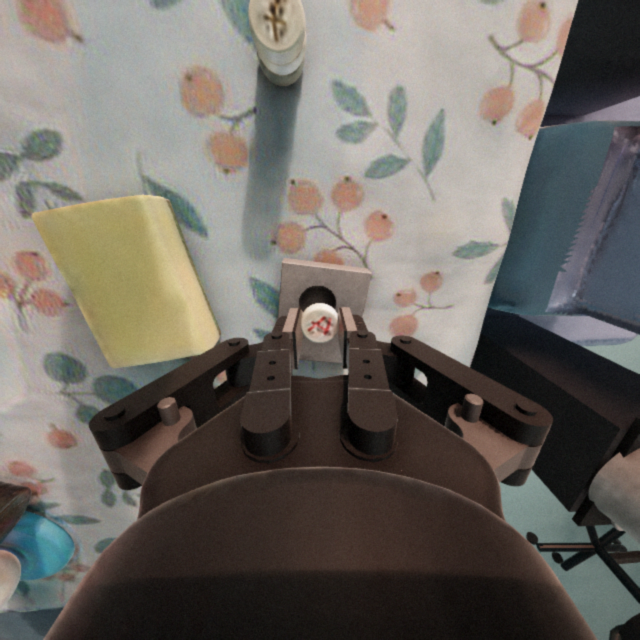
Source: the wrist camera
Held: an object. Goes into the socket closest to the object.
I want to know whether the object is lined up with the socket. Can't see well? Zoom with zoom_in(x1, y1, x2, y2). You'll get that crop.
zoom_in(260, 270, 360, 370)
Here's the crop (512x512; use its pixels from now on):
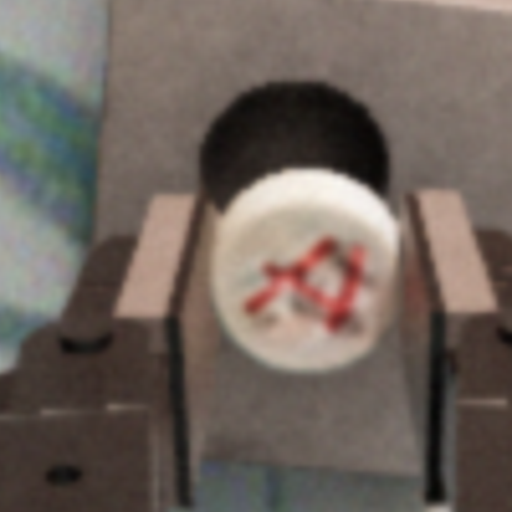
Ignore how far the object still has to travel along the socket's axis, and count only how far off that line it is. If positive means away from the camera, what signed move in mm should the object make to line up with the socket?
-6.4 mm
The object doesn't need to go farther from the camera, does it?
No, it doesn't.
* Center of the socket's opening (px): (294, 173)
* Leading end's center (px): (307, 255)
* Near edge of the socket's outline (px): (281, 80)
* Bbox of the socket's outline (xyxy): [197, 79, 389, 261]
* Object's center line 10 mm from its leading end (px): (307, 290)
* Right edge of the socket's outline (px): (389, 160)
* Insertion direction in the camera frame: [-0.05, -0.39, 0.92]
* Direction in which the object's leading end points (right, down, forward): [0.00, -0.41, 0.91]
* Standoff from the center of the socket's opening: 13.7 mm
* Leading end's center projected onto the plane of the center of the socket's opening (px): (302, 216)
